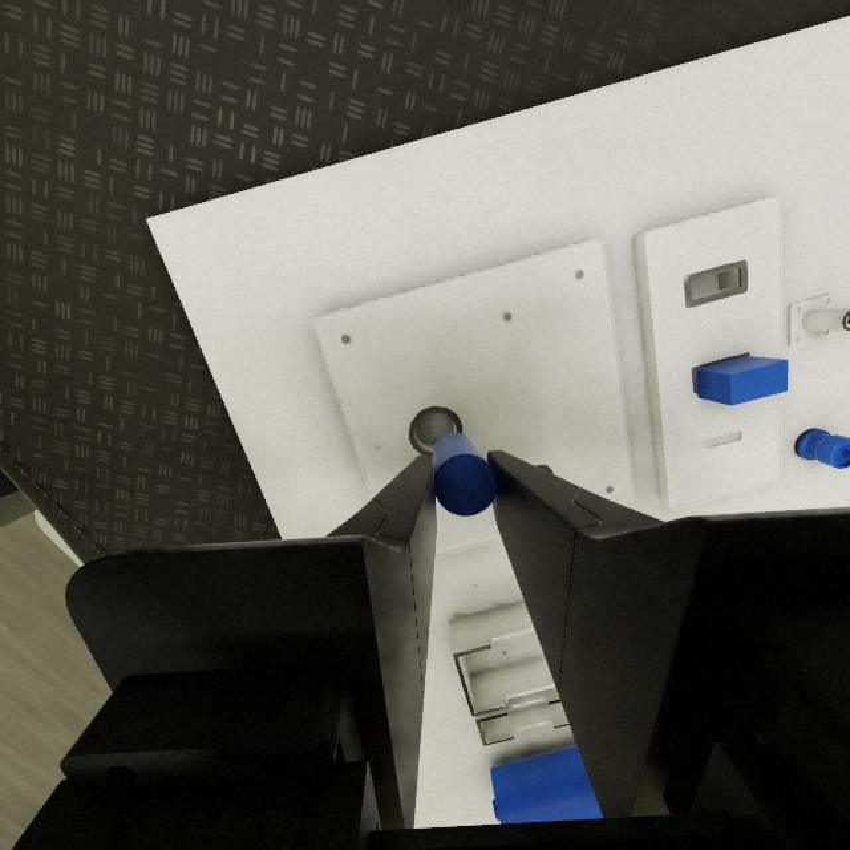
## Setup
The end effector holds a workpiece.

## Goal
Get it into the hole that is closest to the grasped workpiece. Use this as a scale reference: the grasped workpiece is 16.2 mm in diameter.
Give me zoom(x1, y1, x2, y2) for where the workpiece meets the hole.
zoom(360, 330, 590, 560)
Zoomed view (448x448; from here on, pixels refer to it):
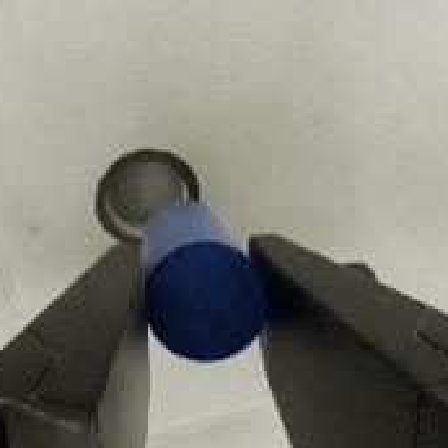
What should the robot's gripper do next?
Swing the workpiece's rear end 10 deg away from the camera, pivoting on its leading end. Shift the workpiece 4.4 mm left and 7.1 mm towards the camera. Then slide it straight in.
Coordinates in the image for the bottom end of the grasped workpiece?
x=182, y=239
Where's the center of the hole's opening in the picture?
x=147, y=201
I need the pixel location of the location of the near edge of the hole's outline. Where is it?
x=135, y=163
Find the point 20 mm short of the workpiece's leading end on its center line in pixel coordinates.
x=190, y=259
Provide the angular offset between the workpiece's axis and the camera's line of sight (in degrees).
10
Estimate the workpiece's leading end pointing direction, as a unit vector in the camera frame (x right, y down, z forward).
[0.02, -0.09, 1.00]
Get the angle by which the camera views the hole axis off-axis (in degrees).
17
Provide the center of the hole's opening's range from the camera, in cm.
14.8 cm
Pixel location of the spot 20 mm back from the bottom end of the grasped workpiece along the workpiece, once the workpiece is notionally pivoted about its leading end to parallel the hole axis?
x=197, y=277
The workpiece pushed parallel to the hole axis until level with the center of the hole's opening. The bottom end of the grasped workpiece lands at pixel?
x=177, y=225
